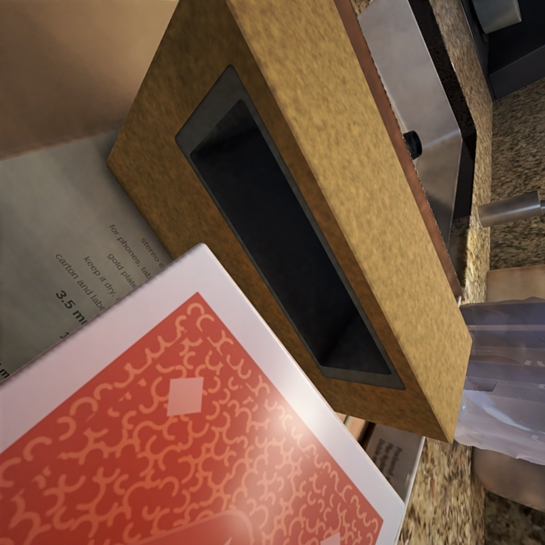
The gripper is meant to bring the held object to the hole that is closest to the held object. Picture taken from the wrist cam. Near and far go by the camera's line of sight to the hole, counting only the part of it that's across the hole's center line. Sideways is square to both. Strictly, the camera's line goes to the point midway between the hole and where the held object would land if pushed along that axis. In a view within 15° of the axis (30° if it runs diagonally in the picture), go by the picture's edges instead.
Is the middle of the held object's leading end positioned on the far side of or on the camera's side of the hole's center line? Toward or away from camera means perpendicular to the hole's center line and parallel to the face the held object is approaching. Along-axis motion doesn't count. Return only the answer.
far side
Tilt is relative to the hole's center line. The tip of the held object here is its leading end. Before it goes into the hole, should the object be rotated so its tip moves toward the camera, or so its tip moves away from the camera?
It should be rotated so its tip moves away from the camera.
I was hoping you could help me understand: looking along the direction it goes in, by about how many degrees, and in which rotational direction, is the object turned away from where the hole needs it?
5° counterclockwise
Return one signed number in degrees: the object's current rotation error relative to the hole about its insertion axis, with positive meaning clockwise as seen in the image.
-5
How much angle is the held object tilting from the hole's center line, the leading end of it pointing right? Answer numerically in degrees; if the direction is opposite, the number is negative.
1
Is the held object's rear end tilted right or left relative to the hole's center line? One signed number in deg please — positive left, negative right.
1
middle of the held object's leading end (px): [289, 384]
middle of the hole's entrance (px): [292, 266]
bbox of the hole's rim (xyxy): [188, 95, 393, 375]
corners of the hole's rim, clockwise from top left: [242, 95], [393, 375], [320, 366], [188, 155]
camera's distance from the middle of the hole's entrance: 6.8 cm
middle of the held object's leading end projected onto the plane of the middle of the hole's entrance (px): [335, 315]
